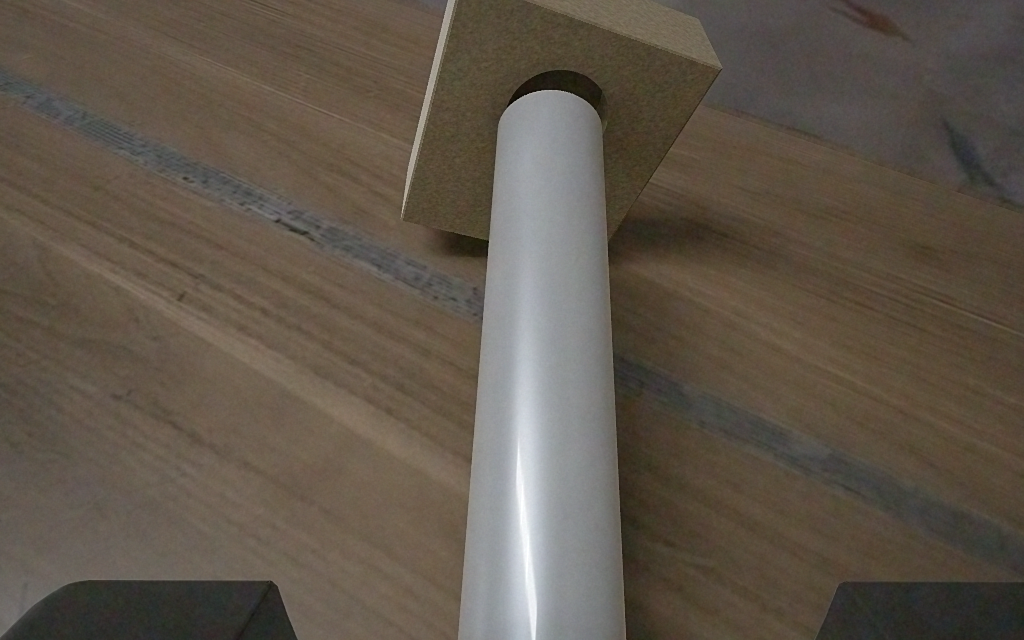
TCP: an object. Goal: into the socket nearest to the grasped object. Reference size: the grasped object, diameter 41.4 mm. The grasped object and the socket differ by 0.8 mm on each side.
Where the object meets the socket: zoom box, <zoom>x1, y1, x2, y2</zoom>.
<zoom>320, 0, 910, 590</zoom>
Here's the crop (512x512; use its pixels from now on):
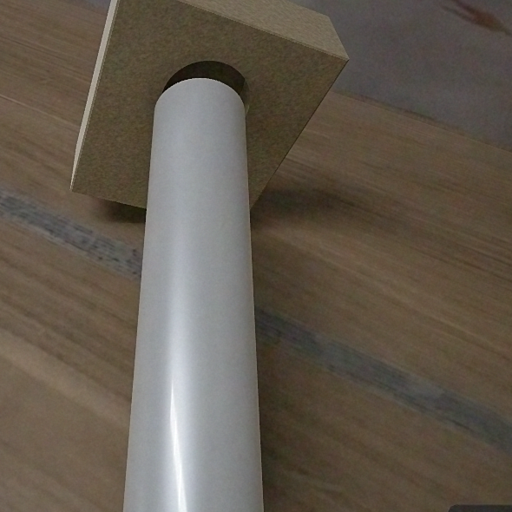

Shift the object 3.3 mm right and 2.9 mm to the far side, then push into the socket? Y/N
No. Tilt the object's back end 5 degrees right and 8 degrees to the near side, pivoting on its leading end. Then make that move, and slide it straight in.

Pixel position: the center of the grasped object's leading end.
[199, 113]

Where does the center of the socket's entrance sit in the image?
[205, 103]

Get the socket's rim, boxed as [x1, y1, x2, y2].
[160, 60, 250, 141]

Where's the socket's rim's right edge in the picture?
[250, 96]

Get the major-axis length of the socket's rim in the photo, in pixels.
91 px

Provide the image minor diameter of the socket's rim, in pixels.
79 px

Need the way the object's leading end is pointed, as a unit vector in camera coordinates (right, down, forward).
[0.04, -0.88, 0.48]

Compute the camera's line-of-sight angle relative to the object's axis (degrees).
43 degrees

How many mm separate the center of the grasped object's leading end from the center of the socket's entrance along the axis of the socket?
11.3 mm

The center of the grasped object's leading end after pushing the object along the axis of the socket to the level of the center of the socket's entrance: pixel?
[197, 99]

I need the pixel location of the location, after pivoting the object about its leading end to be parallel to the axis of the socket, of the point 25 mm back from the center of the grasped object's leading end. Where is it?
[203, 147]
